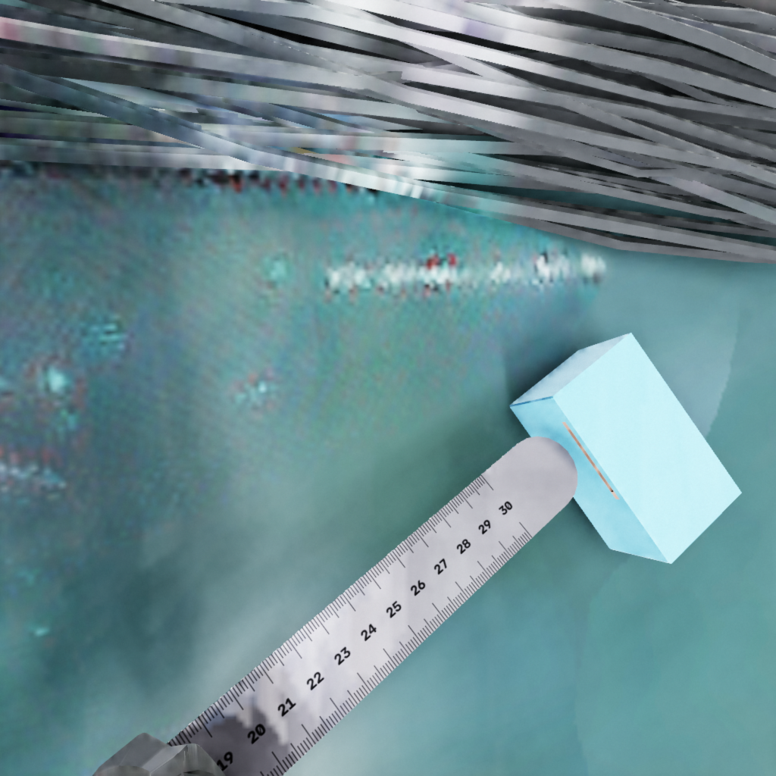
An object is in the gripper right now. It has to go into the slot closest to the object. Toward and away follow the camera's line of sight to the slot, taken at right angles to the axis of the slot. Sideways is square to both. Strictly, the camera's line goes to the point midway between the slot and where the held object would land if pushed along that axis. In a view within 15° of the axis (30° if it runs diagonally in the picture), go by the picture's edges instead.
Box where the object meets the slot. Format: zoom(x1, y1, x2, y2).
zoom(390, 340, 700, 650)
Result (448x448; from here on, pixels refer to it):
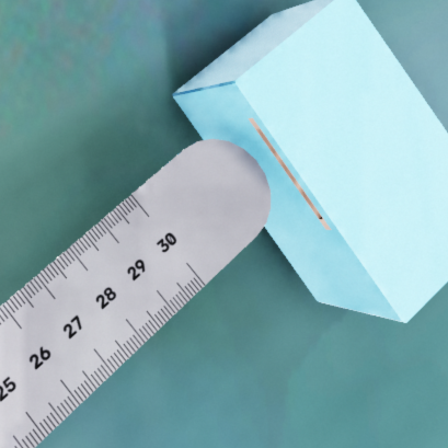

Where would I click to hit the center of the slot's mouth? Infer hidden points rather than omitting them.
(289, 174)

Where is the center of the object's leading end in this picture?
(255, 160)

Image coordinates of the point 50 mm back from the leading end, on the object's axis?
(111, 289)

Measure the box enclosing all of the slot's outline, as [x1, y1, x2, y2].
[255, 128, 323, 219]

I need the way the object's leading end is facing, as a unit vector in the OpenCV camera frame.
[0.76, -0.55, 0.35]

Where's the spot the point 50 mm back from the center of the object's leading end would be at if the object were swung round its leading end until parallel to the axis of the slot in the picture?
(105, 289)

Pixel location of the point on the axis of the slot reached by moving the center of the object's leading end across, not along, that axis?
(280, 181)

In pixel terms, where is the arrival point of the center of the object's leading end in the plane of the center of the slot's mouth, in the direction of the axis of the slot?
(264, 152)

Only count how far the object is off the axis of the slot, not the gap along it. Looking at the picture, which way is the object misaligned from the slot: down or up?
Up

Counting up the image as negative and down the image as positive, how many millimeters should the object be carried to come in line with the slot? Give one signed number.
+7.8 mm

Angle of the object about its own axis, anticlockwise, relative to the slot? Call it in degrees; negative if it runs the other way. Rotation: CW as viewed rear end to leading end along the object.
11

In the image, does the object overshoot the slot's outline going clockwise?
No.

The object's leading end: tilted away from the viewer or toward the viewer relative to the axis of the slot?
Away

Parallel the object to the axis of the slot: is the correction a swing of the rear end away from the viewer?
Yes

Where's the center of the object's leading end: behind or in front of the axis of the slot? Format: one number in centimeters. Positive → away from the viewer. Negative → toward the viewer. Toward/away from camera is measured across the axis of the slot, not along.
0.20

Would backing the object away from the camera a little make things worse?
Yes

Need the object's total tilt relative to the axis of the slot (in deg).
5°
